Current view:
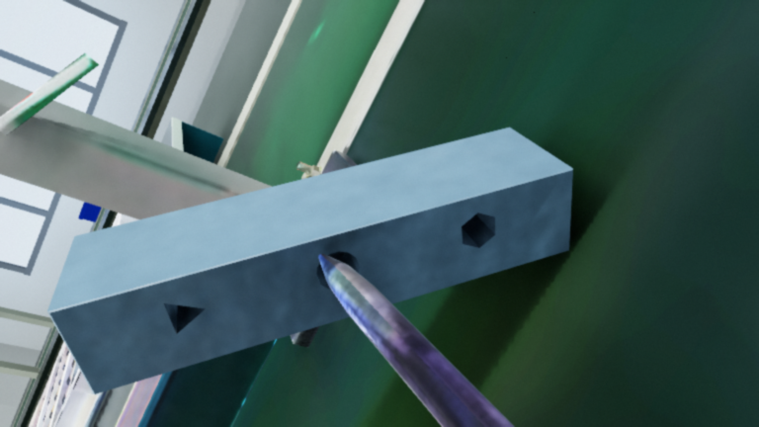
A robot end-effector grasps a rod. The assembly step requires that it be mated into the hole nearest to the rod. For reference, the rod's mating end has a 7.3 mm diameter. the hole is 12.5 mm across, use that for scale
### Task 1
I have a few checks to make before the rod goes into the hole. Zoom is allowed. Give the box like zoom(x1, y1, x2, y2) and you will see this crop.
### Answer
zoom(260, 170, 450, 360)
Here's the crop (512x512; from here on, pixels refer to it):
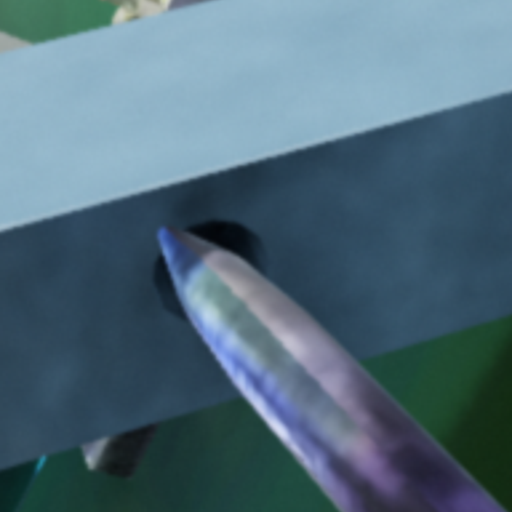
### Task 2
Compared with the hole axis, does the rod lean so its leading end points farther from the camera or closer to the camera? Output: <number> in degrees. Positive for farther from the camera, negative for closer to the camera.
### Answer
2.7
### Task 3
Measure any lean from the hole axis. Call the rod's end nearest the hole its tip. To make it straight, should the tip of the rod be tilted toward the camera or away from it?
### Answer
The tip should be tilted 2.7° toward the camera.
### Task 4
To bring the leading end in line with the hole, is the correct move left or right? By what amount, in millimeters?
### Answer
3 mm right
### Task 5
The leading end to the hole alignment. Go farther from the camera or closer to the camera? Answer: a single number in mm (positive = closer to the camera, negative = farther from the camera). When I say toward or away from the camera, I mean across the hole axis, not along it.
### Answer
-8
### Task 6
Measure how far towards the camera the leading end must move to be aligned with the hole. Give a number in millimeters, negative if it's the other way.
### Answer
-8
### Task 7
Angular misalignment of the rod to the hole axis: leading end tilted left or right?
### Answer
Left
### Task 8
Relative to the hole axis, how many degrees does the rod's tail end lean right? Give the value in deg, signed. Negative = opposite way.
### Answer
11.0
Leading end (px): (167, 234)
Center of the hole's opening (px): (211, 272)
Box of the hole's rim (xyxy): [152, 220, 268, 322]
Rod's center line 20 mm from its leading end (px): (249, 324)
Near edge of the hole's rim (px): (192, 225)
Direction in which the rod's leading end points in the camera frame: [-0.45, -0.33, 0.83]
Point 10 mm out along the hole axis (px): (234, 327)
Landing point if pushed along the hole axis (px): (162, 221)
